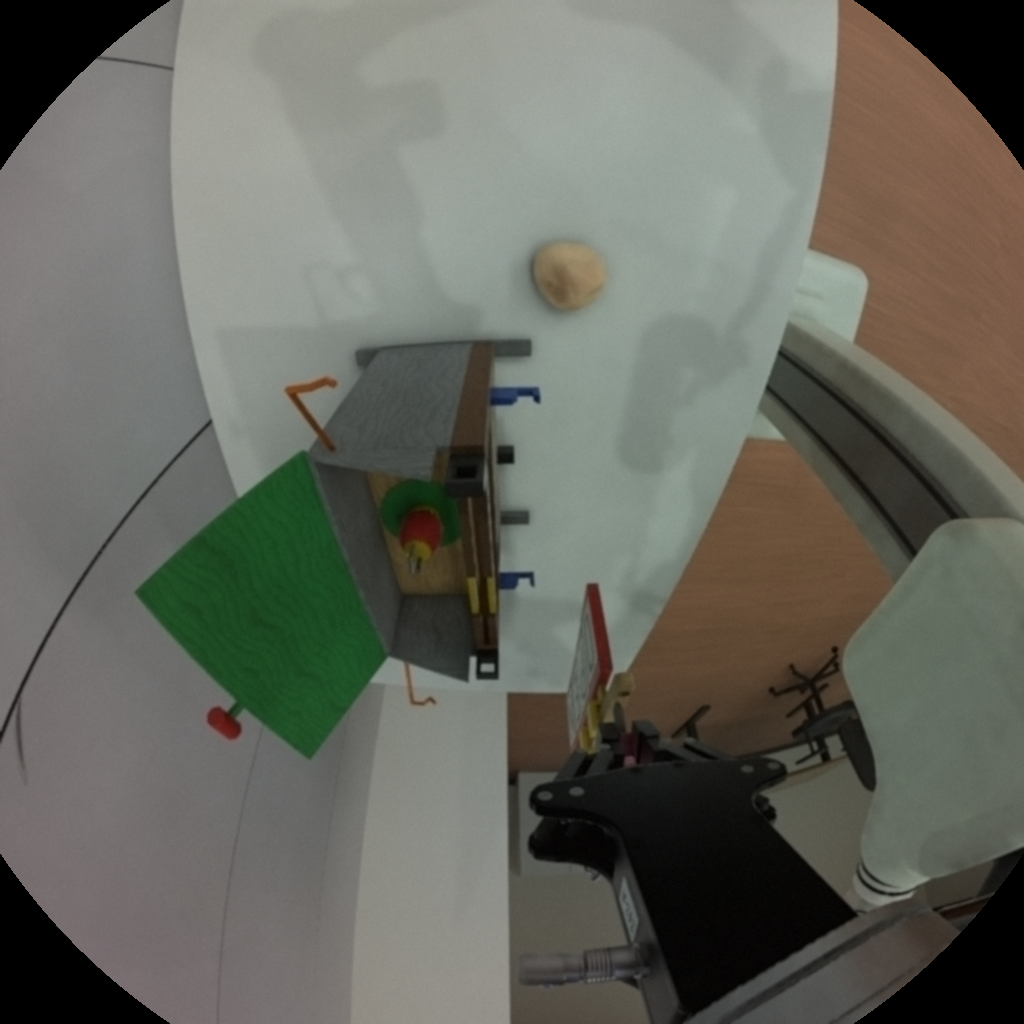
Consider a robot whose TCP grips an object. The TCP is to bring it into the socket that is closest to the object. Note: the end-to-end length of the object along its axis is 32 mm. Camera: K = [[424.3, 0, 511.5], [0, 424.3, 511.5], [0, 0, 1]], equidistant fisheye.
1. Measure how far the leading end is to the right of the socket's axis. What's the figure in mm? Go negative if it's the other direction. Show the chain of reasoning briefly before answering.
Leading end at (617, 702), socket at (623, 694)
Gap along the axis ≈ 2.5 mm
Pushed straight in, it lands at (616, 697)
Its miss has a component of 7.3 px to the left
Scale that way ≈ 2.02 px/mm
Offset = 7.3 / 2.02 = 3.6 mm
Final answer: -3.6

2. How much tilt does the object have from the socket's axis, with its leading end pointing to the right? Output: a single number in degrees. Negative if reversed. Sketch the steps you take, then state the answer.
Leading end at (617, 702)
20 mm back along its center line: (621, 738)
If it were straight, that would be at (622, 738)
The difference has a component of 1.1 px to the left
At about 2.12 px/mm, that's 1.1 / 2.12 = 0.5 mm
Its rear end leans asin(0.5 / 20) = 1° that way, so its leading end points to the right
Final answer: 1

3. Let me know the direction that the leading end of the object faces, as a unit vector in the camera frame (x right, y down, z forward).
[0.02, -0.65, 0.76]

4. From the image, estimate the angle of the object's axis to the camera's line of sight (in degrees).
67

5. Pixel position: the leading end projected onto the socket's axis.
(624, 698)
